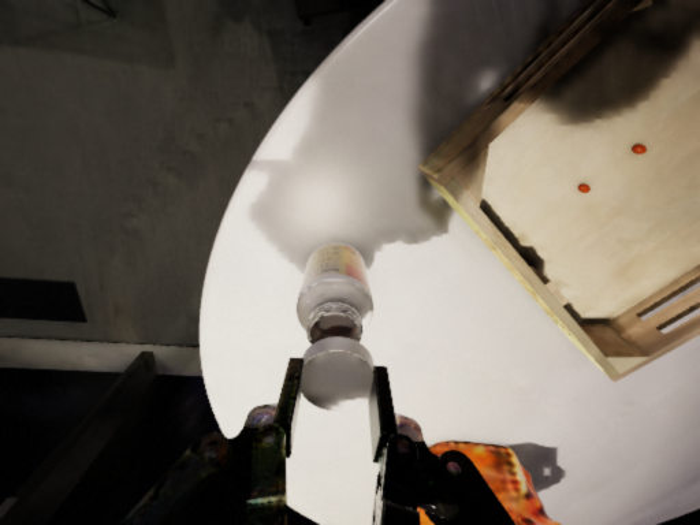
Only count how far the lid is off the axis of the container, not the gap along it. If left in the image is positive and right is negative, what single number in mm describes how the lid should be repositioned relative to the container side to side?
+1.9 mm

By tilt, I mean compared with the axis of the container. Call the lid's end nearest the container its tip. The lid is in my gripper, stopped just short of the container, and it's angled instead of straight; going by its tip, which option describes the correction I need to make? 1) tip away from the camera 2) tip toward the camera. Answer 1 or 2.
2

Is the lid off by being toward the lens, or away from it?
Toward the lens, 3.5 mm.

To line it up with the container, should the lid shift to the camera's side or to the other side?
the other side

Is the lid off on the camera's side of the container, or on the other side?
the camera's side
